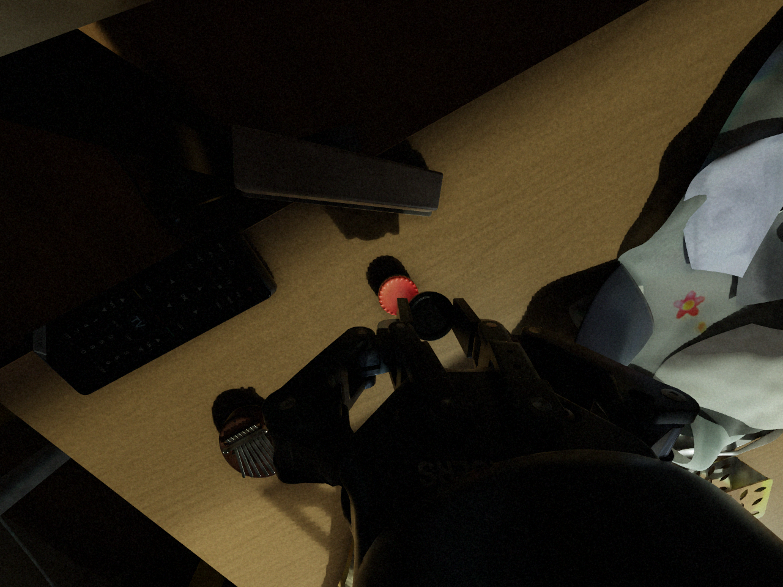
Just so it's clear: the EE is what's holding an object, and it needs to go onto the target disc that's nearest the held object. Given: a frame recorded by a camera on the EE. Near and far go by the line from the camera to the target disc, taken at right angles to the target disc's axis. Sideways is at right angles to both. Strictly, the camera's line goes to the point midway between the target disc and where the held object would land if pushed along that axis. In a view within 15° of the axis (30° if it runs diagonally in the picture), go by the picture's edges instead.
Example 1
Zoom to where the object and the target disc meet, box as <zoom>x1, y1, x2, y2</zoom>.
<zoom>360, 260, 480, 380</zoom>
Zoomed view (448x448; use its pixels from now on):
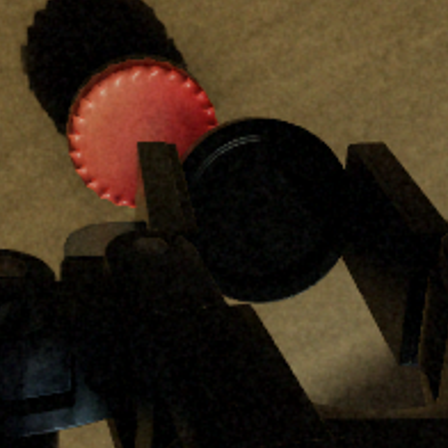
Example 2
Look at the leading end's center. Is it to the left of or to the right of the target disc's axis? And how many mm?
right, 12.5 mm
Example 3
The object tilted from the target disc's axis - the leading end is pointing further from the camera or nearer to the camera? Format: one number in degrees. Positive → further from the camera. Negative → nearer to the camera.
13
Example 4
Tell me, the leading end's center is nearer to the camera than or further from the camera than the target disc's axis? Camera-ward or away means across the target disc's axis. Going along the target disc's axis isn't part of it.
further
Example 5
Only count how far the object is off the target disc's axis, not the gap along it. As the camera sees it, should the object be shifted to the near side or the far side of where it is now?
the near side
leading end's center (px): (254, 206)
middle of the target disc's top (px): (144, 138)
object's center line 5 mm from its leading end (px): (260, 210)
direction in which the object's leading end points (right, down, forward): [-0.04, -0.06, 1.00]
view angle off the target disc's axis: 19 deg
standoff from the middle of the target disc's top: 34.2 mm
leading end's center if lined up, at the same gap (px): (169, 196)
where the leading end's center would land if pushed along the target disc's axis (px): (216, 147)
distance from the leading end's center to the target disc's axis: 15.6 mm
